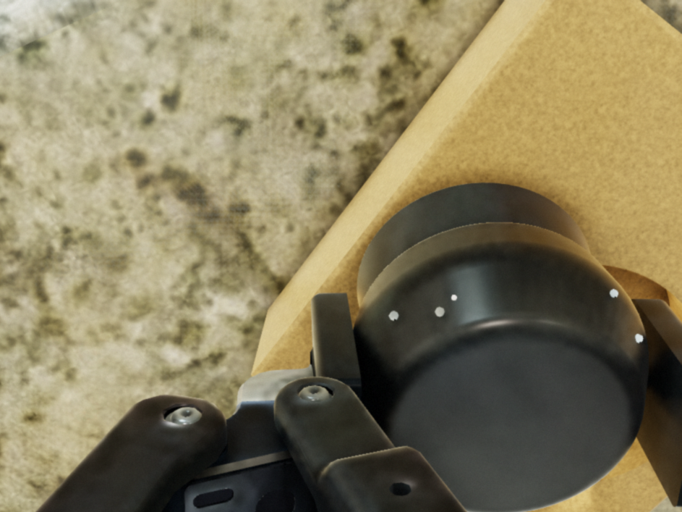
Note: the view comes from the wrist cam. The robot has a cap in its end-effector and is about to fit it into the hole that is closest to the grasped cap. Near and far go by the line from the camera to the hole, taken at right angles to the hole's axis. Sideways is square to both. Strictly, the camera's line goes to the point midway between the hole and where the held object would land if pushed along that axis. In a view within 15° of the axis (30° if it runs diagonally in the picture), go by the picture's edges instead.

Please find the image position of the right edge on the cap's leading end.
(589, 249)

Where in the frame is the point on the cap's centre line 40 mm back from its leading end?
(506, 421)

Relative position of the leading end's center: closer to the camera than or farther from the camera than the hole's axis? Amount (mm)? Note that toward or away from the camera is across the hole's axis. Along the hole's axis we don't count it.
closer, 34.4 mm

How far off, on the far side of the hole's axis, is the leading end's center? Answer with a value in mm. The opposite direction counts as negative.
-34.4

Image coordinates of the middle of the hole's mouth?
(573, 380)

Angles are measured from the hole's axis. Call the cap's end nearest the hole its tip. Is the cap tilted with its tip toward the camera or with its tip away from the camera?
It's tilted 11° with its tip toward the camera.

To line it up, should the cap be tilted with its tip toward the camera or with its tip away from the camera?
Tilt it 11° with its tip away from the camera.

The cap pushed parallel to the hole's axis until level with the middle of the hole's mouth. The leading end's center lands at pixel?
(468, 267)

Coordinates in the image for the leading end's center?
(473, 285)

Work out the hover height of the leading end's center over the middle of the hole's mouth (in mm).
9.1 mm

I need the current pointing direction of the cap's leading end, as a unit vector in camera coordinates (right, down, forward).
[0.02, -0.56, 0.83]

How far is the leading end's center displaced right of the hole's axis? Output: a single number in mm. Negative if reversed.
-13.7

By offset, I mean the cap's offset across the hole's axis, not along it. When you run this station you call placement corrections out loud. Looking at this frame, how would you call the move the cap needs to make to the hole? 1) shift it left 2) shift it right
2

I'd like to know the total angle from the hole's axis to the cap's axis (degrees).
11°
